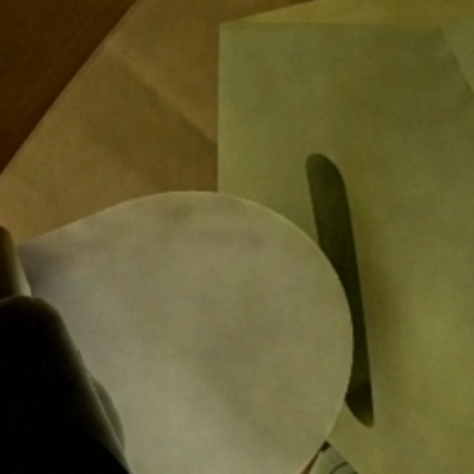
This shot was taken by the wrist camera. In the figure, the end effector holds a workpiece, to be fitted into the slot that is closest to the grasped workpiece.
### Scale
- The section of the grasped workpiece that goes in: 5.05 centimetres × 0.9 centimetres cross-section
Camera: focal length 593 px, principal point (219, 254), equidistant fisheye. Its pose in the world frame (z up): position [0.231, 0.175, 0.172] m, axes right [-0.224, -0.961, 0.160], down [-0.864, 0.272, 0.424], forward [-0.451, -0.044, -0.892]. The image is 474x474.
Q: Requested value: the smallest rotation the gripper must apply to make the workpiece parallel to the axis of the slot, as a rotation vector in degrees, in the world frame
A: [-1, 0, 0]
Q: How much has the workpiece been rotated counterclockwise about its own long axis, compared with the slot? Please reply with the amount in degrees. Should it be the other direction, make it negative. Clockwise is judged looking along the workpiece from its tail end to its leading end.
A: 4
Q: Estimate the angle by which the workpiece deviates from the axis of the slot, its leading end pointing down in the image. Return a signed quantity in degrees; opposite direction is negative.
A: -1
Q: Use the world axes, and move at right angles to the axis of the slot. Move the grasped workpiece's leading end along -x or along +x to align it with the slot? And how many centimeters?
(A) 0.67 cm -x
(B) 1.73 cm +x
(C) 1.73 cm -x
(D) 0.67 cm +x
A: A
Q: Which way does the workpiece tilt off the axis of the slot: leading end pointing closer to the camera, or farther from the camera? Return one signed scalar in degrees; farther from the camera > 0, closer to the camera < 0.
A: 1
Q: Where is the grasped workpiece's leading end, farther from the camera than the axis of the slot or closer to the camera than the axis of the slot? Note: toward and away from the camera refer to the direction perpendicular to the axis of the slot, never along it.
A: Closer
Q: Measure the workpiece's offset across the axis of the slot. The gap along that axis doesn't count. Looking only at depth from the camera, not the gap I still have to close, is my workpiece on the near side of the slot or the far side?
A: It's on the near side.
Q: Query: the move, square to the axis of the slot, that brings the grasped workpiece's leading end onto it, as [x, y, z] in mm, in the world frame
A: [-6.7, 2.2, -8.1]
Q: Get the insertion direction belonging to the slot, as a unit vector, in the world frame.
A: [0.00, -0.96, -0.26]
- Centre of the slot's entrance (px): (345, 307)
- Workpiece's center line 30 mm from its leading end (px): (148, 405)
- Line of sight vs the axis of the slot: 65°
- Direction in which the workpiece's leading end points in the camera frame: [0.88, -0.39, 0.29]
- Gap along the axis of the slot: 0.52 cm
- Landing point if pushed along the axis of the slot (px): (373, 292)
